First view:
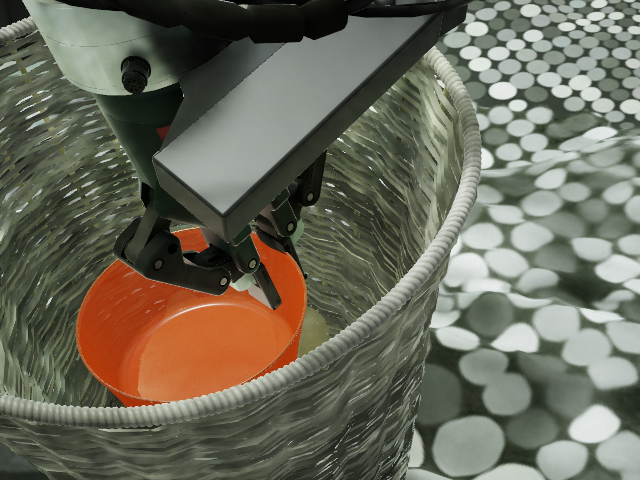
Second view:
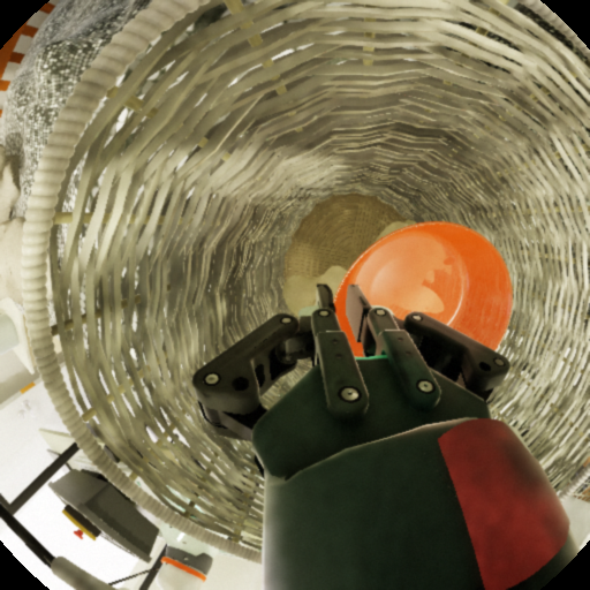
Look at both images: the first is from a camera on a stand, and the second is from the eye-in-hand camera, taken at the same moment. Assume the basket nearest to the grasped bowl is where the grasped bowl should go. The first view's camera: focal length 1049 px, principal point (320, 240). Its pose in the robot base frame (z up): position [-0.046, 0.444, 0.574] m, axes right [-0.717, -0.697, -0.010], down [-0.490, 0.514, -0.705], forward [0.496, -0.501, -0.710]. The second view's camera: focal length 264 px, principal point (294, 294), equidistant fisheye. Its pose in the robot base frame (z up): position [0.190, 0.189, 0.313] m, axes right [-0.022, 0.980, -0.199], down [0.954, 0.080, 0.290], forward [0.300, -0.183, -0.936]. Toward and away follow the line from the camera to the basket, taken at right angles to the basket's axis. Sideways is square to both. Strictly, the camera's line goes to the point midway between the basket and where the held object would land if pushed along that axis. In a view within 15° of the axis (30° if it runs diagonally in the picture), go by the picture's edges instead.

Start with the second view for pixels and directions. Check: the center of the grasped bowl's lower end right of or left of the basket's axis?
right
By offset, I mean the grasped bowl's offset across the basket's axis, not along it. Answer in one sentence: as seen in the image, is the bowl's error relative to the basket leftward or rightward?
Its error is rightward.
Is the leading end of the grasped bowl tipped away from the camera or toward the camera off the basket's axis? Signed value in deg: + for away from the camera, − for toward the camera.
-7
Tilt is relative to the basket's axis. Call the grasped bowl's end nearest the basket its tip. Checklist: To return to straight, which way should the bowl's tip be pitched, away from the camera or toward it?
The tip should be pitched 7° away from the camera.
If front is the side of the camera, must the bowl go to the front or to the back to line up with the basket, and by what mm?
To the back, 2.1 mm.
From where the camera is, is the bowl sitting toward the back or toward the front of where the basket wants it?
front
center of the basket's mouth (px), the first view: (216, 344)
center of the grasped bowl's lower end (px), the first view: (209, 365)
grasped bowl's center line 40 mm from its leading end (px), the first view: (193, 316)
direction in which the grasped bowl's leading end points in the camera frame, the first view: [0.12, 0.71, 0.69]
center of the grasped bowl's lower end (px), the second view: (409, 294)
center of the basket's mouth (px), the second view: (384, 307)
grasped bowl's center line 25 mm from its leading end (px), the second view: (419, 309)
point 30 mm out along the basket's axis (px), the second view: (389, 322)
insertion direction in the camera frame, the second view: [0.20, -0.29, 0.94]
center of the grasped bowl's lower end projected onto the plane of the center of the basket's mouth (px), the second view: (407, 291)
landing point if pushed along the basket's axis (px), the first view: (210, 375)
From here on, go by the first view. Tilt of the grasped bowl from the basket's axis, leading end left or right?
right
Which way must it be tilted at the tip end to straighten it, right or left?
left
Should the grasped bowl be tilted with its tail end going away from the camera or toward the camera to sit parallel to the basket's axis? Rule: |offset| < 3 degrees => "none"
none
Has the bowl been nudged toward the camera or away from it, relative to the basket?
Toward it
